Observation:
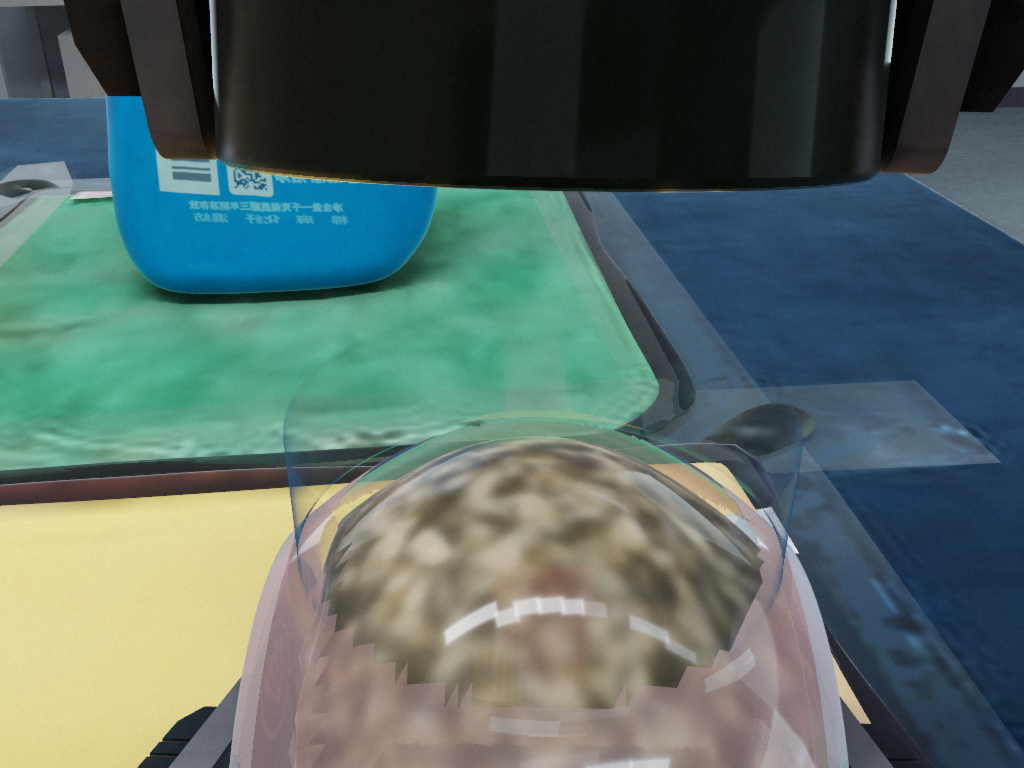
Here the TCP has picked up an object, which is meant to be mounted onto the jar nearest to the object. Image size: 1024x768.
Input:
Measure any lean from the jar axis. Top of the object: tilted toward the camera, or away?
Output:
Away
